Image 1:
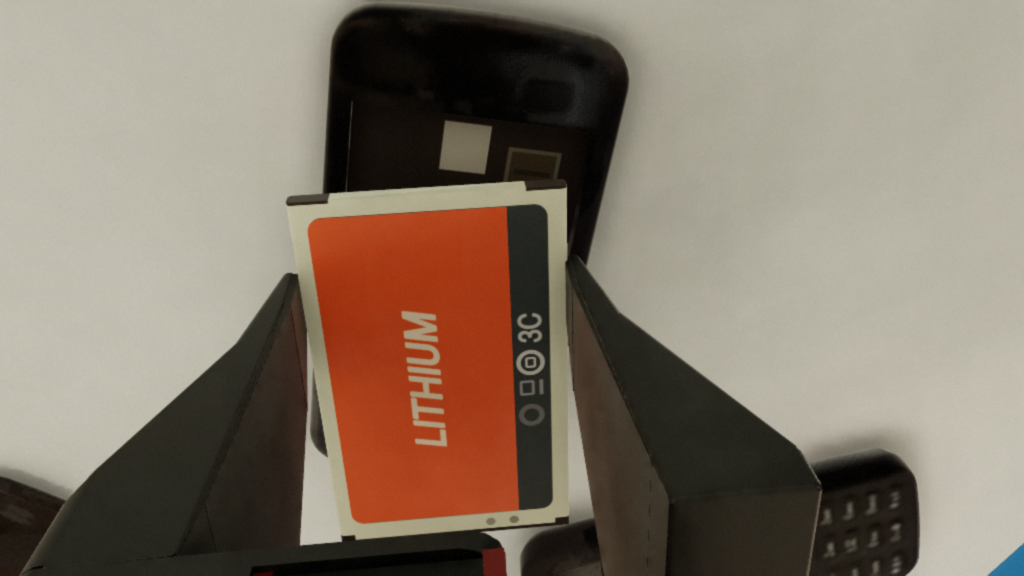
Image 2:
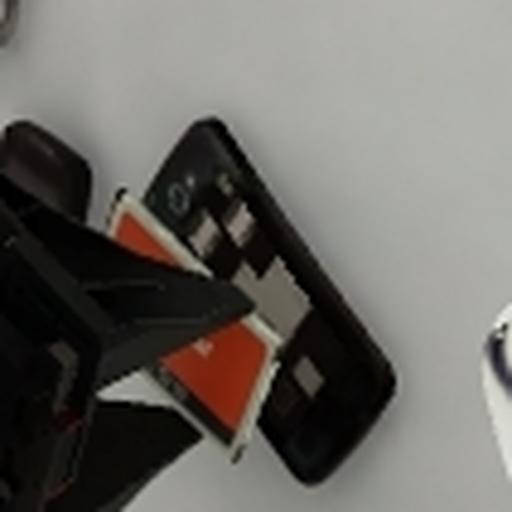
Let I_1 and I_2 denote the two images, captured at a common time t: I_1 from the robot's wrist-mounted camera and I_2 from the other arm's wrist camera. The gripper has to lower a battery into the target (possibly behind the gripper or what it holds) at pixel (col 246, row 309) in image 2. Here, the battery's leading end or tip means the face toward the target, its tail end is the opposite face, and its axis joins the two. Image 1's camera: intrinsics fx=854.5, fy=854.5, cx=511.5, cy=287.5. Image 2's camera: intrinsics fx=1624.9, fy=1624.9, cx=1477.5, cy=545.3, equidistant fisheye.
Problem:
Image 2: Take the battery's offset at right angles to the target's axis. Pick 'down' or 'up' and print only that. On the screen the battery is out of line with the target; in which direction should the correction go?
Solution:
down
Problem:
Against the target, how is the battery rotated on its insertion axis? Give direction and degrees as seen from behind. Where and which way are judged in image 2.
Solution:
Anticlockwise 11°
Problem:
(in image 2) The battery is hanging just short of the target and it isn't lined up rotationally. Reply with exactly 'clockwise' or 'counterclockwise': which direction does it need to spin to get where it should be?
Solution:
clockwise
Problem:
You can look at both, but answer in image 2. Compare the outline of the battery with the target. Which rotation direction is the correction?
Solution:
Clockwise
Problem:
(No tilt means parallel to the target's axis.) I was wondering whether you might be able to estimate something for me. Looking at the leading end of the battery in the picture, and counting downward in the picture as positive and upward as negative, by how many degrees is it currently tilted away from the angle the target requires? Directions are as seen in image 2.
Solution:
-4°
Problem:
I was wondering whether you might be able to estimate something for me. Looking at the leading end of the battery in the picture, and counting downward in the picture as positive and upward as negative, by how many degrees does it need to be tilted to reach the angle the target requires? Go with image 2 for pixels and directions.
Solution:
+4°
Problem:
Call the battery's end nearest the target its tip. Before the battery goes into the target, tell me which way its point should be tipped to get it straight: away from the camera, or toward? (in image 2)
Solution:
Toward
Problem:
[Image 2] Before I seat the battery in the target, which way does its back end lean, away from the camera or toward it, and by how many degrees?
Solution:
Toward the camera, by 2 degrees.
